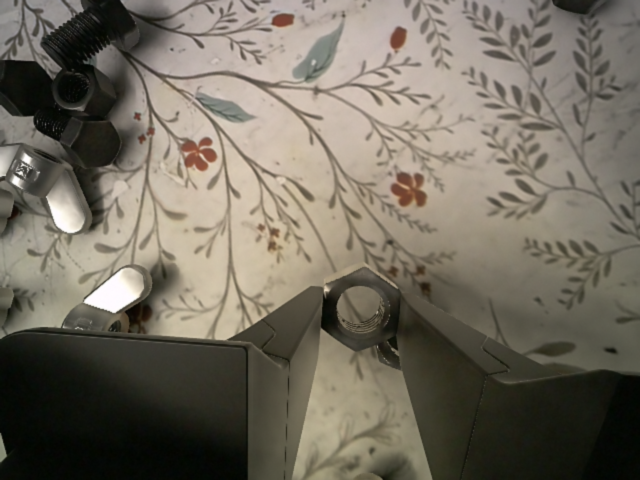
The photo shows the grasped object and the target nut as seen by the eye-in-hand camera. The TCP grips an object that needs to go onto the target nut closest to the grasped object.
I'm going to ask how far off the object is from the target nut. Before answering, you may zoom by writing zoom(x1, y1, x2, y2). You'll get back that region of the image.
zoom(230, 190, 470, 430)
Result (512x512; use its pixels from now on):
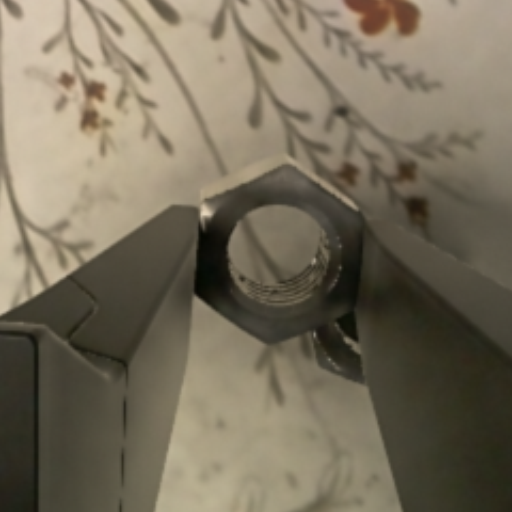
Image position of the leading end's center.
(272, 234)
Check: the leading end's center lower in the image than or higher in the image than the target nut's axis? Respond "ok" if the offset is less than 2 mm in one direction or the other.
Higher
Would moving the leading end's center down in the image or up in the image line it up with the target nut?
Down
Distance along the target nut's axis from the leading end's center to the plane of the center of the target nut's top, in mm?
Hard to tell from nearly end-on: about 1 to 15 mm. A side view would settle it.
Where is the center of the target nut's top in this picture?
(379, 315)
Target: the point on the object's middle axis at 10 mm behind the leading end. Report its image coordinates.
(278, 253)
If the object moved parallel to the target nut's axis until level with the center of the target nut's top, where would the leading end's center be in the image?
(273, 230)
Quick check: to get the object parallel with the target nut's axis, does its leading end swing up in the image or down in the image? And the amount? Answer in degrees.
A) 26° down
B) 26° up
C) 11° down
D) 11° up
C
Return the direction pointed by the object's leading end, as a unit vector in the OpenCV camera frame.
[0.02, -0.10, 0.99]
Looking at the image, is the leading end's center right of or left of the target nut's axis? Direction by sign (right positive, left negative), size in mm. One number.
-17
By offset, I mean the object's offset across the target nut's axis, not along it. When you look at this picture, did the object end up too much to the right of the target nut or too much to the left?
left
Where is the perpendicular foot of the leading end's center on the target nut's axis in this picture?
(387, 327)
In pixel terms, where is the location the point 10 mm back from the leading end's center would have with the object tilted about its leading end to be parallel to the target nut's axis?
(270, 239)
